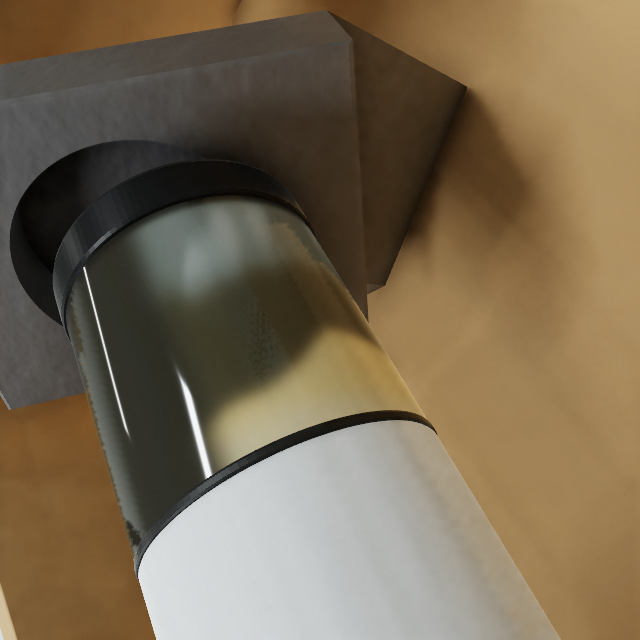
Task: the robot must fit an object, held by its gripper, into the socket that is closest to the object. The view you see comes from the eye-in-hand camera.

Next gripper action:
Tilt the object's rear end 13 deg to the left and 12 deg toward the viewer, pivoting on its leading end. Move the object 10.2 mm to the left and 4.3 mm away from the viewer. Then push it straight in.
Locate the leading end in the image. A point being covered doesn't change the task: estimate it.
(185, 262)
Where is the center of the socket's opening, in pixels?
(142, 255)
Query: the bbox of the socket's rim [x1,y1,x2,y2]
[10, 140, 262, 346]
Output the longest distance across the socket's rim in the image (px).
253
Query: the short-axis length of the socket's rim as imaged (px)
206
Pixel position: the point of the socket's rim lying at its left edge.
(12, 262)
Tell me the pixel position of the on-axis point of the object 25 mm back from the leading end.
(219, 339)
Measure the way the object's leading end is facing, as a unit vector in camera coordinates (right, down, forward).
[-0.42, -0.73, 0.54]
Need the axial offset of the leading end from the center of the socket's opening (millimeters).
10.9
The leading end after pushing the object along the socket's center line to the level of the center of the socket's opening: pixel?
(182, 238)
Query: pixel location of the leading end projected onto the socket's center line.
(143, 279)
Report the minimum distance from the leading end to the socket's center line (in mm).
11.0
